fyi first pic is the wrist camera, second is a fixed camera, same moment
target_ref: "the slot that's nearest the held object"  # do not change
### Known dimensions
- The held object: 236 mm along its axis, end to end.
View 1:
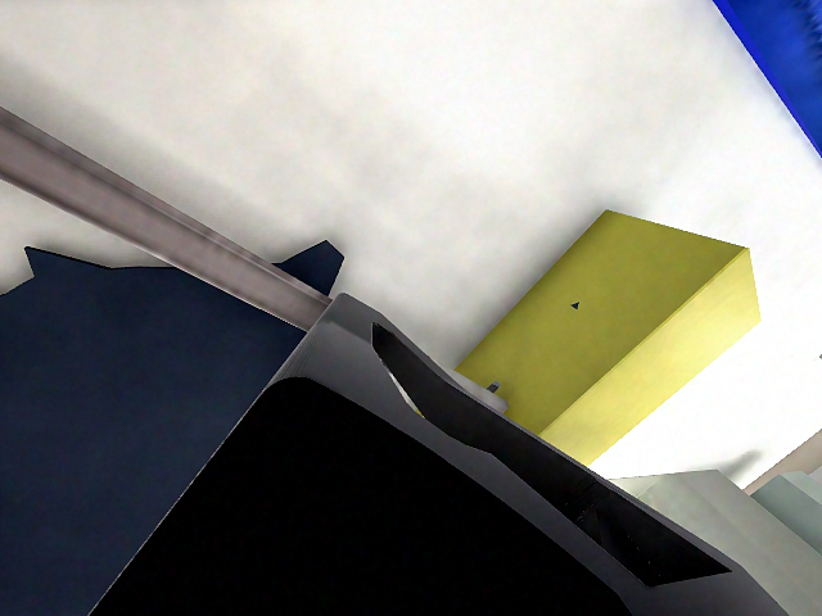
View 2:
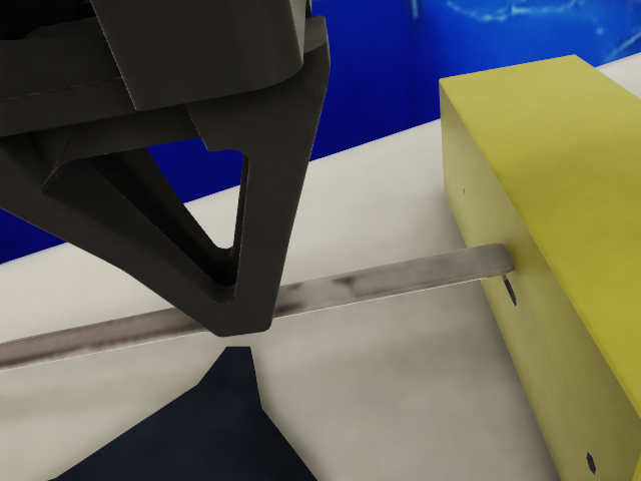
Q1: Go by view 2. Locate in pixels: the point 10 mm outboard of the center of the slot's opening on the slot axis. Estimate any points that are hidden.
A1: (469, 291)

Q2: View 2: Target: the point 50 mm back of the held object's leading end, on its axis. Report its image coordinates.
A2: (314, 294)

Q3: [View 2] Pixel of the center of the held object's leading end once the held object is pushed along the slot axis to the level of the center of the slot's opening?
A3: (510, 256)

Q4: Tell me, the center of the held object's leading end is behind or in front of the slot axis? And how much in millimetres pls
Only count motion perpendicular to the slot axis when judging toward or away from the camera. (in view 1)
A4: In front, 9 mm

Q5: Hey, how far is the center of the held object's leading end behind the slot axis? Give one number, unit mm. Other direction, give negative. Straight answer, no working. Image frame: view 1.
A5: -9

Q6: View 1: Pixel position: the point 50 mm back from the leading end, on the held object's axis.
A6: (404, 361)

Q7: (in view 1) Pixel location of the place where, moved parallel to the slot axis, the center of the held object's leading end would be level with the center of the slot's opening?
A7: (500, 413)

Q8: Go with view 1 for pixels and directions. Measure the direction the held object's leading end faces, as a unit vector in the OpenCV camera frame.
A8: [0.73, 0.49, 0.49]

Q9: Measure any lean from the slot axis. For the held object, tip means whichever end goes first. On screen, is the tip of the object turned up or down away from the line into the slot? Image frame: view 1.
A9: down

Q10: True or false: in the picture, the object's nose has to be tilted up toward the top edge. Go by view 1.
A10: True

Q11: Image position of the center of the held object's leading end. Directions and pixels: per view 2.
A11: (508, 256)

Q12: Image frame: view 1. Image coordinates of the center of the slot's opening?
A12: (486, 393)

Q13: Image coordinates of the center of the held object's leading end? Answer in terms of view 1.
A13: (499, 413)

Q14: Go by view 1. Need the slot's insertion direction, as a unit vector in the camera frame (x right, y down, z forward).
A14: [0.71, 0.45, 0.55]

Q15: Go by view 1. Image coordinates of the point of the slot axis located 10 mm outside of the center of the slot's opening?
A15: (472, 386)

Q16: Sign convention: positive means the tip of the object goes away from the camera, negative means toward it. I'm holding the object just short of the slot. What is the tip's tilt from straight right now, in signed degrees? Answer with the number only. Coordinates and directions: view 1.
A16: -4

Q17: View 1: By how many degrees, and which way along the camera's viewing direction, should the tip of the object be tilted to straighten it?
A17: 4° away from the camera

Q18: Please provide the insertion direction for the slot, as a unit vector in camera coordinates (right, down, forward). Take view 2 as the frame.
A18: [0.98, -0.15, -0.10]

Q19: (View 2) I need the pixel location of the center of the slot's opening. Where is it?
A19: (508, 286)

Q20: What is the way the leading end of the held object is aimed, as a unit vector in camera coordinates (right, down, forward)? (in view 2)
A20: [0.97, -0.20, -0.14]

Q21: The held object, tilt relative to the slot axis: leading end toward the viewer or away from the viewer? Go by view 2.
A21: Toward
